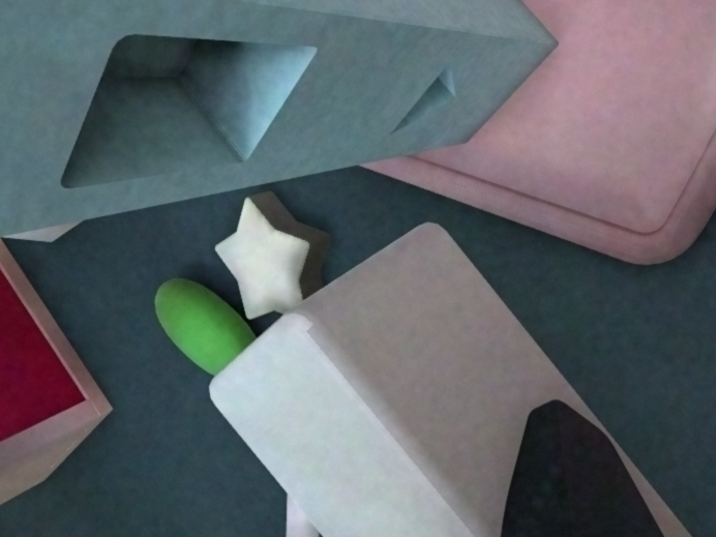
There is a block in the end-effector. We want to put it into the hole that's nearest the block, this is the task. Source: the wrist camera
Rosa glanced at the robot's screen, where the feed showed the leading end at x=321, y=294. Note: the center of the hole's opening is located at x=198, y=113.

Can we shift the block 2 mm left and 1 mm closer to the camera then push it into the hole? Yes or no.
No. That move goes the wrong way. Swing the block's back end 7° closer to the camera, pivoting on its leading end. Turn it 3° clockwise, as seen from its back end. Shift the block 2 mm right and 1 mm closer to the camera. Then slide it straight in.
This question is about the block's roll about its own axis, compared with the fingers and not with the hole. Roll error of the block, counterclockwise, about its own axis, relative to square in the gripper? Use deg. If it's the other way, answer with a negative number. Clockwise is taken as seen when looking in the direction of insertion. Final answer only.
-1
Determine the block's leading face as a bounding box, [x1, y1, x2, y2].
[194, 210, 431, 391]
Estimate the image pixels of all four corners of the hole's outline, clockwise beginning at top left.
x=119, y=33, x=322, y=46, x=246, y=161, x=52, y=191
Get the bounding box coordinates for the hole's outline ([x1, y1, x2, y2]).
[52, 33, 322, 191]
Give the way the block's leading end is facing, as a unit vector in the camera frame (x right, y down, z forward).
[-0.62, -0.78, -0.02]
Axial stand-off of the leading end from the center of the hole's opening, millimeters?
30 mm
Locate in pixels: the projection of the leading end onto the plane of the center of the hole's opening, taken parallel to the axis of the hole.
x=188, y=123
